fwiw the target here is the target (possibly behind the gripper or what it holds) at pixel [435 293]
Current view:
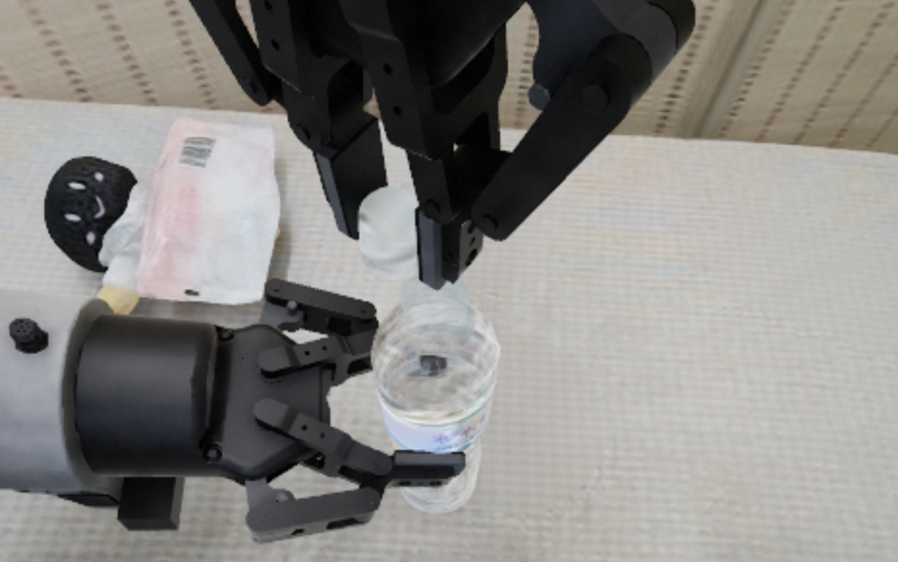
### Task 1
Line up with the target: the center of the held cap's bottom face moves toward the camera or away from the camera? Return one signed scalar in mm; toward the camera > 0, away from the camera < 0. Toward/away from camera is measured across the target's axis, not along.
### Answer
12.1
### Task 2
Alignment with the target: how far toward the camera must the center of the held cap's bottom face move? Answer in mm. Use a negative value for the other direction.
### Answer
12.1
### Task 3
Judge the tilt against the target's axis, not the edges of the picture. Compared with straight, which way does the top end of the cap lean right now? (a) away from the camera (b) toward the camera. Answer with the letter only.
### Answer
a
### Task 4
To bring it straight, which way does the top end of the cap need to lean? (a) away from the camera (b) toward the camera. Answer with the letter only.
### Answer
b
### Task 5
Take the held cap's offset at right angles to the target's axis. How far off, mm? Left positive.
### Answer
11.4 mm
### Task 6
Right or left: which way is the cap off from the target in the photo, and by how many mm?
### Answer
Left, 11.4 mm
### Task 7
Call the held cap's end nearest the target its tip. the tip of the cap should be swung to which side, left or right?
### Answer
right
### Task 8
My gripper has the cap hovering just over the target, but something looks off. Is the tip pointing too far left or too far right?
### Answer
Too far left.
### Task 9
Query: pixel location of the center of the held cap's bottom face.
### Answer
(401, 249)
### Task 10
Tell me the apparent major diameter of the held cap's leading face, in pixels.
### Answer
84
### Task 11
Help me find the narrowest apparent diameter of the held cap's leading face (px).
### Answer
60
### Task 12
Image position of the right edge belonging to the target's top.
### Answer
(468, 291)
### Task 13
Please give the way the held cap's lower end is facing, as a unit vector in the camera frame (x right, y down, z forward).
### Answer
[-0.10, 0.49, 0.86]
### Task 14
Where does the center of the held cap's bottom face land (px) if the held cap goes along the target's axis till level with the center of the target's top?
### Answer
(403, 268)
